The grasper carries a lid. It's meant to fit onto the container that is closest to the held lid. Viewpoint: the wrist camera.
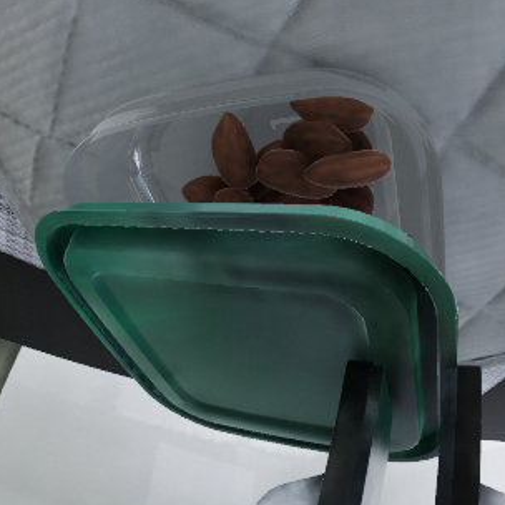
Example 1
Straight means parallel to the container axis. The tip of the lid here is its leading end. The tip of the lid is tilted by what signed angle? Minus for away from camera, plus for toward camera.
+8.1°
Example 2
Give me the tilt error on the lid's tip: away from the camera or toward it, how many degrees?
Toward the camera, 8.1°
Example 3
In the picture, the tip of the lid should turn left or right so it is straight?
left
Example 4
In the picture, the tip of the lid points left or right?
right
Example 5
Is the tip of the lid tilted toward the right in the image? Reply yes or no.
yes
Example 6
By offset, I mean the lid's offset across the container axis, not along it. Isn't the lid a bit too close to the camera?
No
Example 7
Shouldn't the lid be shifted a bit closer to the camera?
Yes
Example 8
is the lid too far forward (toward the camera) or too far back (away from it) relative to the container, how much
too far back, 8.5 mm
